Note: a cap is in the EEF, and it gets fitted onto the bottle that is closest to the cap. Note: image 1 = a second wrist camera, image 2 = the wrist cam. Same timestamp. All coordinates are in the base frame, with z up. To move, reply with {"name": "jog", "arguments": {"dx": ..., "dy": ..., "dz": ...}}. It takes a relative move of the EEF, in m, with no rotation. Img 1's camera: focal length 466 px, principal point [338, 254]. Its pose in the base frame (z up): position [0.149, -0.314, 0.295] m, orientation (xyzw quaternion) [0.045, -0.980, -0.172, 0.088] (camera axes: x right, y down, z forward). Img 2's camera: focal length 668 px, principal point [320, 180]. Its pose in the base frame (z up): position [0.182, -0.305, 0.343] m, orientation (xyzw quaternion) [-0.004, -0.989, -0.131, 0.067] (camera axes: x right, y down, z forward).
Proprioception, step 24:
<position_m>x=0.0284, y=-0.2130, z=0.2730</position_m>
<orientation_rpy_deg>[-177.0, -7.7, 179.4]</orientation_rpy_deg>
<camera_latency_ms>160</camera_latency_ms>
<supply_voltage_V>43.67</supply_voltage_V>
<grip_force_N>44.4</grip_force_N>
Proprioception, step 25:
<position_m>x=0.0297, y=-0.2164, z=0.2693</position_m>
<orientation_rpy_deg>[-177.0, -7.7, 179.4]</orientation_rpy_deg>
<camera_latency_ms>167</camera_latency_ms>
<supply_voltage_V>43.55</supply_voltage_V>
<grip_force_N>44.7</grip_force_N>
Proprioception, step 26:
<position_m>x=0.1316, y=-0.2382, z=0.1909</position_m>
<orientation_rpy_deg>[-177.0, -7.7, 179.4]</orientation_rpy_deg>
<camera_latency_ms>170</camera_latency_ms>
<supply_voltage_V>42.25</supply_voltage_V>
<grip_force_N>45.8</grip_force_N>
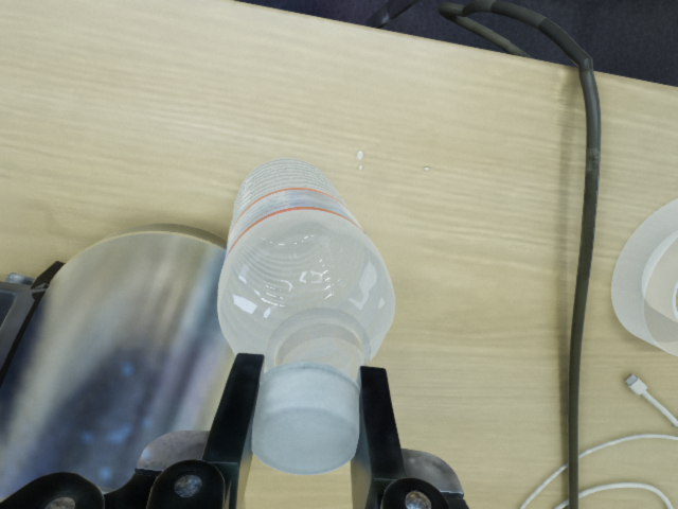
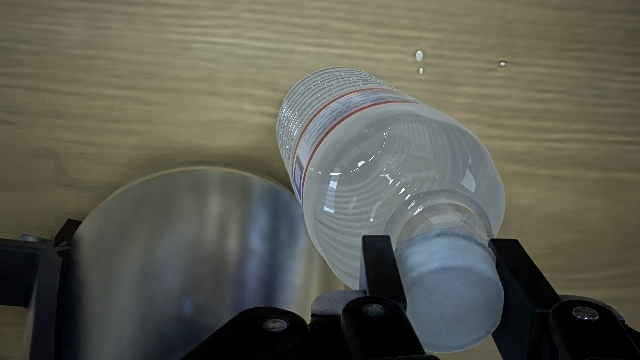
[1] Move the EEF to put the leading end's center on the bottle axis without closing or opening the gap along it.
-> {"name": "jog", "arguments": {"dx": -0.0050, "dy": -0.0024, "dz": 0.0000}}

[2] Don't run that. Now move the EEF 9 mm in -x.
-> {"name": "jog", "arguments": {"dx": -0.0090, "dy": 0.0000, "dz": 0.0000}}

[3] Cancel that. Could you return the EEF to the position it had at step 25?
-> {"name": "jog", "arguments": {"dx": -0.1019, "dy": 0.0218, "dz": 0.0784}}

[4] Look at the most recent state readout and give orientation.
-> [-177.0, -7.7, 179.4]
